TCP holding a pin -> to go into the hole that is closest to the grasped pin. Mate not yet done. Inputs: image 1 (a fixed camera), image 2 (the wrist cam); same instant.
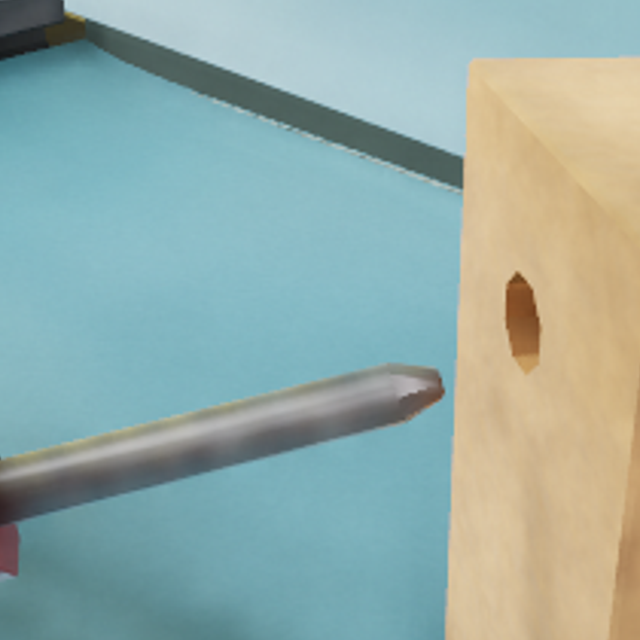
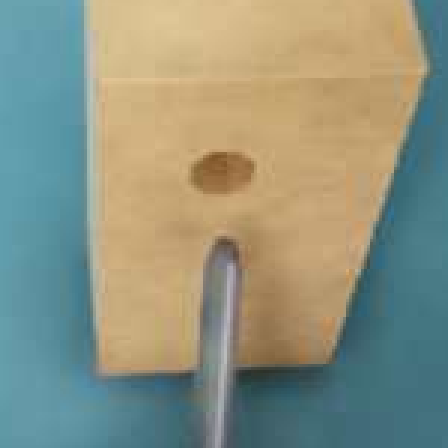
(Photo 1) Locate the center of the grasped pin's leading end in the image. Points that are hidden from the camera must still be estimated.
(442, 381)

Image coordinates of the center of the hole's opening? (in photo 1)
(522, 323)

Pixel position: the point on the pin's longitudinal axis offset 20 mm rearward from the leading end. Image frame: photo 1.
(208, 440)

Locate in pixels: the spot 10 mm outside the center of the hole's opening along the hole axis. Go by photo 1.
(409, 333)

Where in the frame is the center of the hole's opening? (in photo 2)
(221, 173)

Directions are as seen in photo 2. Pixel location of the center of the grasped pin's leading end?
(225, 239)

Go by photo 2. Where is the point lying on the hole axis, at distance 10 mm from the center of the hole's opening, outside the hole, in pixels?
(230, 234)

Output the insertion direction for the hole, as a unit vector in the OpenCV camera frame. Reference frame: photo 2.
[-0.08, -0.89, 0.44]

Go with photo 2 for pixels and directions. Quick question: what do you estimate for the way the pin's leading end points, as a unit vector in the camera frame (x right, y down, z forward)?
[0.08, -0.98, 0.20]

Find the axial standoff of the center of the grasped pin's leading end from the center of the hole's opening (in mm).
7

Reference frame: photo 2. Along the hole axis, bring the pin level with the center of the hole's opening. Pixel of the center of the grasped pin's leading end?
(219, 197)

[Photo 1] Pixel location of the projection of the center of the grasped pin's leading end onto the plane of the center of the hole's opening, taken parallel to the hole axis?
(519, 373)

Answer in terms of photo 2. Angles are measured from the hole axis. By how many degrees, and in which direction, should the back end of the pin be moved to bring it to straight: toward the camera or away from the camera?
13°, toward the camera

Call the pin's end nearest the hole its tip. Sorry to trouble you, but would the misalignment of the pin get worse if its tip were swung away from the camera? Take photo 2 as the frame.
No

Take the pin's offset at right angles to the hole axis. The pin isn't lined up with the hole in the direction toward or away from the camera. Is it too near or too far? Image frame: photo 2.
Too far

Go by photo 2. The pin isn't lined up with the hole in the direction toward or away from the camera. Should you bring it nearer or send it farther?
Nearer

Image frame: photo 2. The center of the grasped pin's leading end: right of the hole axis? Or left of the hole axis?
Left

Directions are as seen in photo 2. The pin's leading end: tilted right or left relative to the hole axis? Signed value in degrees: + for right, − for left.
+11

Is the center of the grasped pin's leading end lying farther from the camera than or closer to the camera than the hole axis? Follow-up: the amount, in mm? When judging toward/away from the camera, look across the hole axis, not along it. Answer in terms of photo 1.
2 mm farther

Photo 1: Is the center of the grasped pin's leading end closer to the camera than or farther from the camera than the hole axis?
Farther
